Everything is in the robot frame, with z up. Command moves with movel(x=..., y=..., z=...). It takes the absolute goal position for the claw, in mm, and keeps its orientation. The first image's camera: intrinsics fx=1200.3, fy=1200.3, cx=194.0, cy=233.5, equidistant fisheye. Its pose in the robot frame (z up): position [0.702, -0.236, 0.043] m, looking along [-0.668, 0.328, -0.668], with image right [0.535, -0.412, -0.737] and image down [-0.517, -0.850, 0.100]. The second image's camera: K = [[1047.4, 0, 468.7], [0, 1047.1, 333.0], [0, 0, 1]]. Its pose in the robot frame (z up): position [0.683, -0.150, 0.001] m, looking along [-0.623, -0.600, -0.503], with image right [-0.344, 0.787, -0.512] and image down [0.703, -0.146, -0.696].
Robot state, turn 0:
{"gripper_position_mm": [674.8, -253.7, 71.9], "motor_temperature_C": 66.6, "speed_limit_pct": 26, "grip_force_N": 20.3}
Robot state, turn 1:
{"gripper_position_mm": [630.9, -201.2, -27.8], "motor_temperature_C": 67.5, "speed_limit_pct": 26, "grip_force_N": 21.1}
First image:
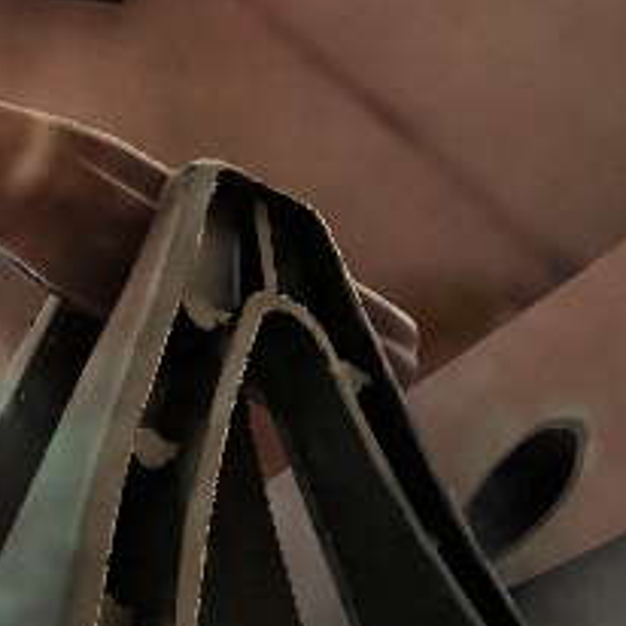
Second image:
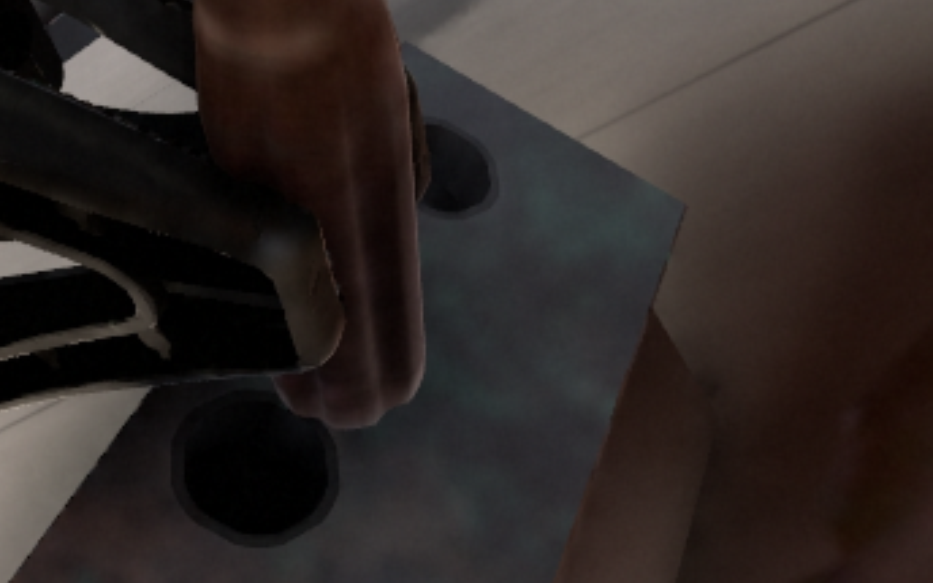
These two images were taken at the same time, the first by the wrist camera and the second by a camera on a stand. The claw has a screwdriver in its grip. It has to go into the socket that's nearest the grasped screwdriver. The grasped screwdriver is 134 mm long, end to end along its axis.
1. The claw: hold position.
movel(x=630.9, y=-201.2, z=-27.8)

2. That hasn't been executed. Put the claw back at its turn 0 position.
movel(x=674.8, y=-253.7, z=71.9)
